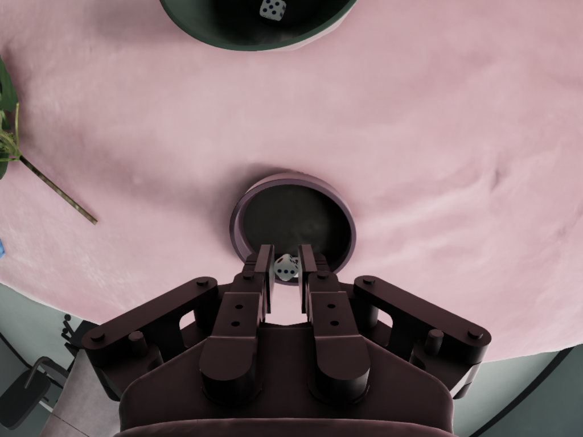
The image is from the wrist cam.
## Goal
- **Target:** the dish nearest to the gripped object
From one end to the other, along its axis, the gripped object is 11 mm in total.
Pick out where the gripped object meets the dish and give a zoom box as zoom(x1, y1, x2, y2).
zoom(180, 80, 410, 310)
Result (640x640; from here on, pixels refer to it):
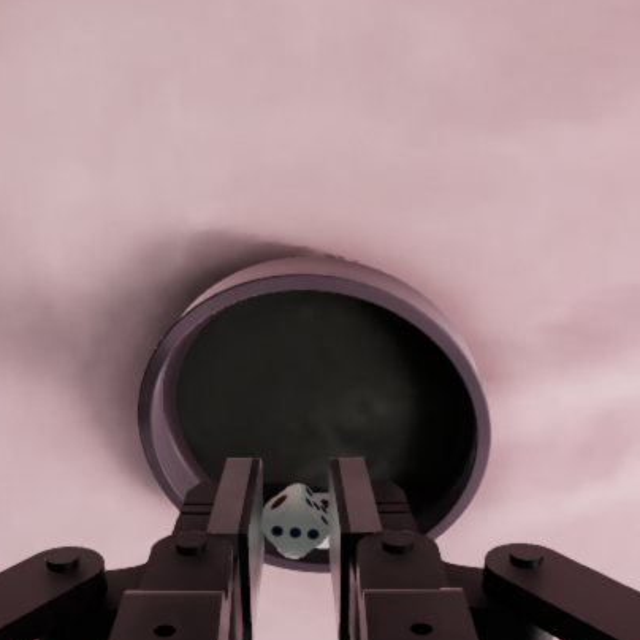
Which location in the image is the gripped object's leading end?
x=296, y=510
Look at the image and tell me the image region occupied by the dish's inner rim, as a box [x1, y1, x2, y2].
[150, 290, 476, 564]
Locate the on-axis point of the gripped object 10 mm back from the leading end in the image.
x=295, y=531
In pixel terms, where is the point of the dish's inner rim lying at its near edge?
x=341, y=293
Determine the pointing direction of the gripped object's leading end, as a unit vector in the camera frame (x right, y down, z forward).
[0.00, -0.27, 0.96]
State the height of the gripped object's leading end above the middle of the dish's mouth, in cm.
2.4 cm
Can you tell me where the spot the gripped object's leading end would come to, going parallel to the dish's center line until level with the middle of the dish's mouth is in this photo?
x=309, y=445
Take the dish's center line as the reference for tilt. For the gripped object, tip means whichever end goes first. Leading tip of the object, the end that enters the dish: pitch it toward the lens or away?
Toward the lens
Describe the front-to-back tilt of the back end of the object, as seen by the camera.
Leaning toward the camera
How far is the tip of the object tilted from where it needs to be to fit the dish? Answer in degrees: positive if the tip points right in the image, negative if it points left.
-4°
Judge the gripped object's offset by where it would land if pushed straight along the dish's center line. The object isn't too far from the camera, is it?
Yes, it is.
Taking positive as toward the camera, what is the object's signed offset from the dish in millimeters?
-1 mm
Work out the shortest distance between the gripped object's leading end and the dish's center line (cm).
0.1 cm
